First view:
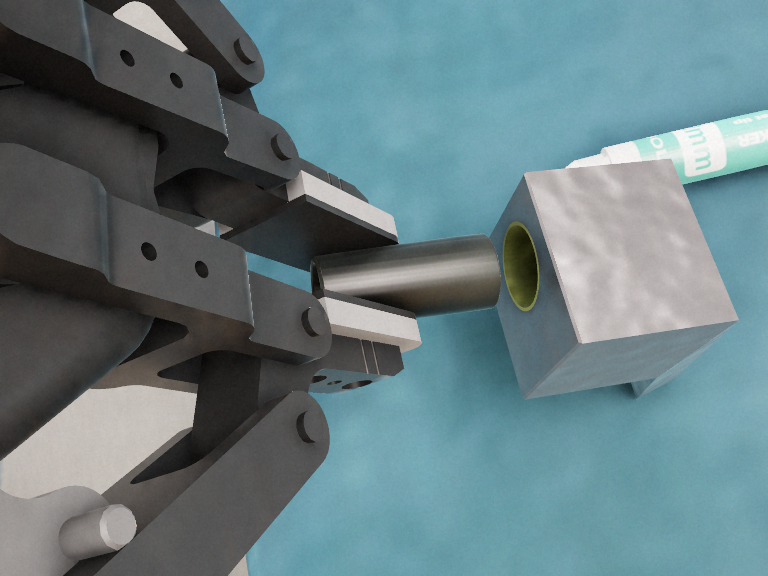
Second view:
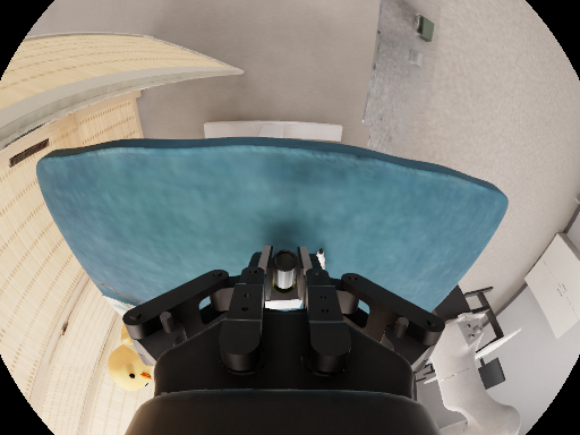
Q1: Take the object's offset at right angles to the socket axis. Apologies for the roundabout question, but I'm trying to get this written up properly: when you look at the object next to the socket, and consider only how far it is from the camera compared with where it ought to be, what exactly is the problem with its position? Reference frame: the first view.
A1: It's too far from the camera
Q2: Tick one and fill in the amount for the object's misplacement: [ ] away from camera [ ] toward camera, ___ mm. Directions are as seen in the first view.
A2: Away from camera, 0.9 mm
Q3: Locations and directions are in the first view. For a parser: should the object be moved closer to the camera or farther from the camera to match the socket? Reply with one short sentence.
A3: It should be moved closer to the camera.
